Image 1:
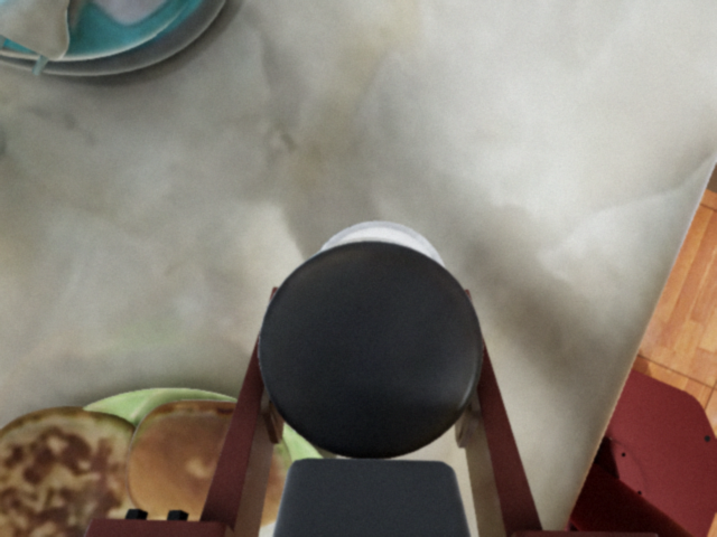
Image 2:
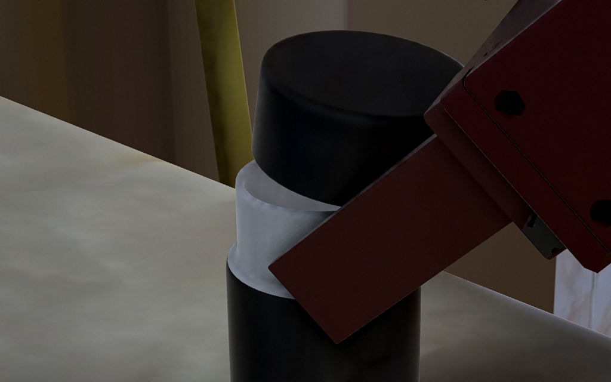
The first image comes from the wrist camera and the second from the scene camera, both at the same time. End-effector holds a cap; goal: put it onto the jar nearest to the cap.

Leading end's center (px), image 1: [369, 328]
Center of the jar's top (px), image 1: [378, 291]
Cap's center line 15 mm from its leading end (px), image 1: [370, 345]
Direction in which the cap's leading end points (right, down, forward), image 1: [0.01, -0.12, 0.99]
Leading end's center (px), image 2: [357, 159]
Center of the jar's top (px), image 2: [322, 177]
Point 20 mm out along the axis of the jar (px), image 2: [321, 99]
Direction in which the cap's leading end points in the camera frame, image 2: [-0.12, 0.88, 0.47]
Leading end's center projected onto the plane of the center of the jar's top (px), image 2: [357, 187]
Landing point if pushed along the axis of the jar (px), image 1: [368, 326]
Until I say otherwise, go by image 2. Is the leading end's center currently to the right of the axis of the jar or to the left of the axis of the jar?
Right
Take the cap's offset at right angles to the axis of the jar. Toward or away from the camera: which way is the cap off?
Toward the camera
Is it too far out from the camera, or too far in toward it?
Too far in toward the camera, 6 mm.
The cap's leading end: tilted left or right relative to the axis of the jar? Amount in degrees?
7.7° left
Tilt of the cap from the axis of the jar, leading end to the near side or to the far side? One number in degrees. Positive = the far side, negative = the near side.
4.1
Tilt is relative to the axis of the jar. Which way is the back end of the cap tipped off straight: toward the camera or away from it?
The back end is tipped toward the camera.
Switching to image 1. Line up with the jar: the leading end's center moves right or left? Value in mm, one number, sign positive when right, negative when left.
3
